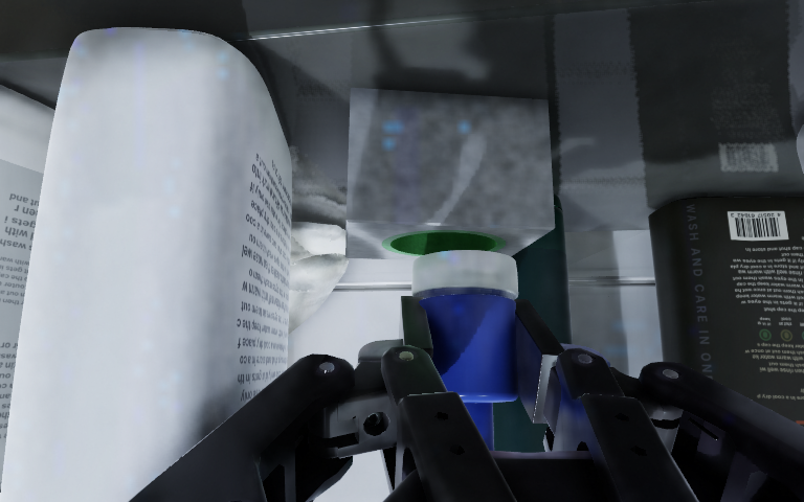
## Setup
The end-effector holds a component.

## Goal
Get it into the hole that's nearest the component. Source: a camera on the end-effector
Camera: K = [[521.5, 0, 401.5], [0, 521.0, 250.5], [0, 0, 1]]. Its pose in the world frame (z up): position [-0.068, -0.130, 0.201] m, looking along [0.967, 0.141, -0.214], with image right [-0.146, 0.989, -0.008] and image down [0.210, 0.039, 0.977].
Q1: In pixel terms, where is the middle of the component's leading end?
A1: (463,264)
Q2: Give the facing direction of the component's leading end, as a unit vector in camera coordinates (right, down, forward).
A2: [0.01, -0.96, 0.28]
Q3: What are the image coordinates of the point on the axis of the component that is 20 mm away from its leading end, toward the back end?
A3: (465,326)
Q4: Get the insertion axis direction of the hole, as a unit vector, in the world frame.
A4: [0.00, 0.00, -1.00]
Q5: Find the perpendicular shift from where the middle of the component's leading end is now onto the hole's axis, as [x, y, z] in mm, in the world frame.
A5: [2.3, -6.2, 0.0]
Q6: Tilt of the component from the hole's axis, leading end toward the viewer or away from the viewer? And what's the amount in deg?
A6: 4° away
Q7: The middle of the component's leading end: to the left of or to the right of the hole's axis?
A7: right
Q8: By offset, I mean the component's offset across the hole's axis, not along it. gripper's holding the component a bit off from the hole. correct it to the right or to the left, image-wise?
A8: to the left
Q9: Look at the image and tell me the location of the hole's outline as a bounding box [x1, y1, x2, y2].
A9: [390, 232, 496, 255]
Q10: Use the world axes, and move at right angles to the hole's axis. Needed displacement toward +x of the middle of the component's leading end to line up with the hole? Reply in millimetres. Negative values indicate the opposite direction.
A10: 2.3
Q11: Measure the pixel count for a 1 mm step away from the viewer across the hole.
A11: 0.7
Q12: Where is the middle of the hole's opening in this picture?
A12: (443,245)
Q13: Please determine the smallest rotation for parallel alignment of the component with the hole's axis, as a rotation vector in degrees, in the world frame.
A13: [-1, 4, 0]
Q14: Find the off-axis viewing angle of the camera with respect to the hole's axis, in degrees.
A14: 77
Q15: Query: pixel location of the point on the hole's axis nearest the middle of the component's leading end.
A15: (443,264)
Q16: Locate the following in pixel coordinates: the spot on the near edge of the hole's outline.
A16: (442,232)
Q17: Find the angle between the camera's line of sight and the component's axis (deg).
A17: 75
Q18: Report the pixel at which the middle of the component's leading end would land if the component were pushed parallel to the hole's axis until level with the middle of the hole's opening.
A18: (463,244)
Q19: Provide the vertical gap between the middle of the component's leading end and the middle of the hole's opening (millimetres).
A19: 6.5
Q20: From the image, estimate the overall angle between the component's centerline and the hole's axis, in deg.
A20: 4
